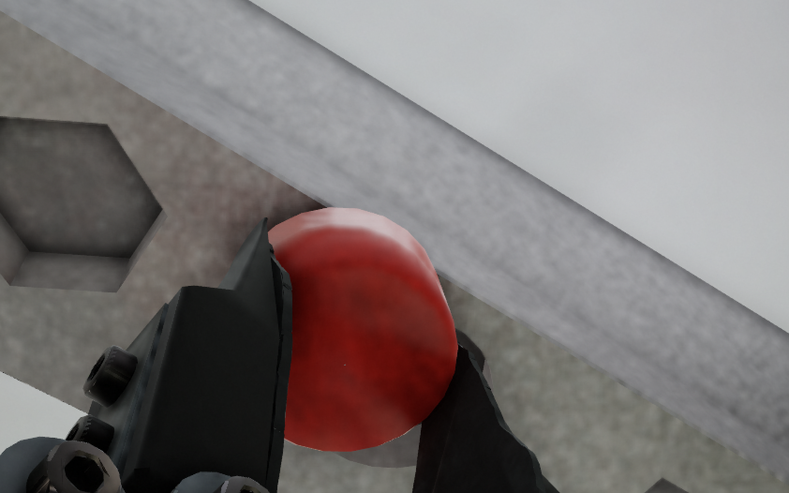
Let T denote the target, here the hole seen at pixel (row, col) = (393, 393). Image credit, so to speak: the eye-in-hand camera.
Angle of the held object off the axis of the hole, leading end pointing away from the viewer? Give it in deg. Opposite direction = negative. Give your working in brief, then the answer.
If it were straight, the held object would be seen about 34° from end-on
It's seen about 28° from end-on
Its tail end leans 34 - 28 = 6° toward the viewer, so its leading end points away from the viewer
Answer: 6

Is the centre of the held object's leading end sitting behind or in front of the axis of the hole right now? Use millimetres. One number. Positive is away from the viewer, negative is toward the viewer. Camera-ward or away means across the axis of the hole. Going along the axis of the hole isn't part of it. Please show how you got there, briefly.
Leading end at x=336, y=303, hole at x=393, y=393
Gap along the axis ≈ 6.3 mm
Pushed straight in, it lands at x=337, y=281
Its miss has a component of 113.4 px toward the viewer
Scale that way ≈ 5.05 px/mm
Offset = 113.4 / 5.05 = 22.5 mm
Answer: -22.5

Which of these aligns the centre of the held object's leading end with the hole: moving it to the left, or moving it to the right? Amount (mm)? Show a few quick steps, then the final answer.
Leading end at x=336, y=303, hole at x=393, y=393
Gap along the axis ≈ 6.3 mm
Pushed straight in, it lands at x=337, y=281
Its miss has a component of 54.4 px to the left
Scale that way ≈ 6.21 px/mm
Offset = 54.4 / 6.21 = 8.8 mm
Answer: 8.8 mm right

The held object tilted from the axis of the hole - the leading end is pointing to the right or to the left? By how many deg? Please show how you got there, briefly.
Leading end at x=336, y=303
10 mm back along its center line: x=341, y=337
If it were straight, that would be at x=335, y=343
The difference has a component of 6.0 px to the right
At about 7.14 px/mm, that's 6.0 / 7.14 = 0.8 mm
Its tail end leans asin(0.8 / 10) = 5° that way, so its leading end points to the left
Answer: 5° left

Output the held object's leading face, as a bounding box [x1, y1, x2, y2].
[231, 207, 439, 391]

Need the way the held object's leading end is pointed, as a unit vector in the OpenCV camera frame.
[-0.08, -0.41, 0.91]

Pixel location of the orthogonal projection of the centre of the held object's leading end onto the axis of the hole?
x=395, y=418
